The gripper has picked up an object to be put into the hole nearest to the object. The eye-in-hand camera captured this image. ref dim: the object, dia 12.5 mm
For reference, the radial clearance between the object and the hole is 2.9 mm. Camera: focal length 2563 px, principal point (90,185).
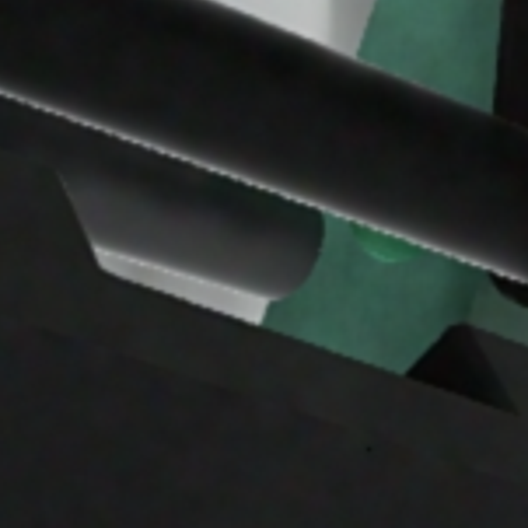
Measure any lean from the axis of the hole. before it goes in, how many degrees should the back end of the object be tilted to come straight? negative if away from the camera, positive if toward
-3°
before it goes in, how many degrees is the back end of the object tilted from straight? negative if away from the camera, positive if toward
+3°
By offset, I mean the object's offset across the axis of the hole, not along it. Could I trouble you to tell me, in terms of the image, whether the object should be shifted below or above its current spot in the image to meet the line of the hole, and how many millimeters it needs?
Above, 11 mm
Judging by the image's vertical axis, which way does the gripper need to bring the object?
Up
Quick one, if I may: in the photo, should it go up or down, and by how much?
Up, 11 mm
